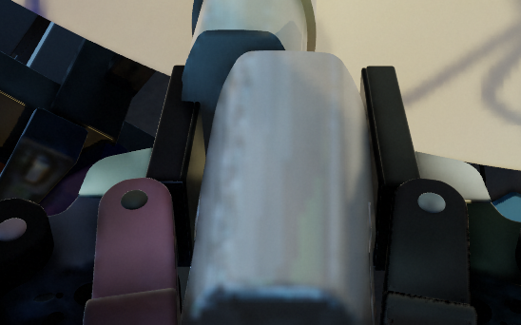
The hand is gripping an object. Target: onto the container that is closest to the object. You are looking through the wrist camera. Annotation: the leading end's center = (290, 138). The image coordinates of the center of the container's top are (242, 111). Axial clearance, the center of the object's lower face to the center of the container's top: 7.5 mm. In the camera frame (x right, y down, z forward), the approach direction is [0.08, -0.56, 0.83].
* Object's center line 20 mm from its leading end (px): (285, 230)
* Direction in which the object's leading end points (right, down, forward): [0.08, -0.64, 0.77]
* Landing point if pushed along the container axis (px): (291, 112)

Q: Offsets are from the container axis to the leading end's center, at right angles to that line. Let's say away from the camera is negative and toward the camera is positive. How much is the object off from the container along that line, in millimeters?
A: +1 mm

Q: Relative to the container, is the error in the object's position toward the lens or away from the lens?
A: Toward the lens

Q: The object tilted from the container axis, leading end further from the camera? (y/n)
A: No

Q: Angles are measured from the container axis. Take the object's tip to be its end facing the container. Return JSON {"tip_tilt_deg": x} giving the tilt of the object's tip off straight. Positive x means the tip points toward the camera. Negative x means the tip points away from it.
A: {"tip_tilt_deg": 5.8}
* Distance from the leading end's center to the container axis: 10 mm
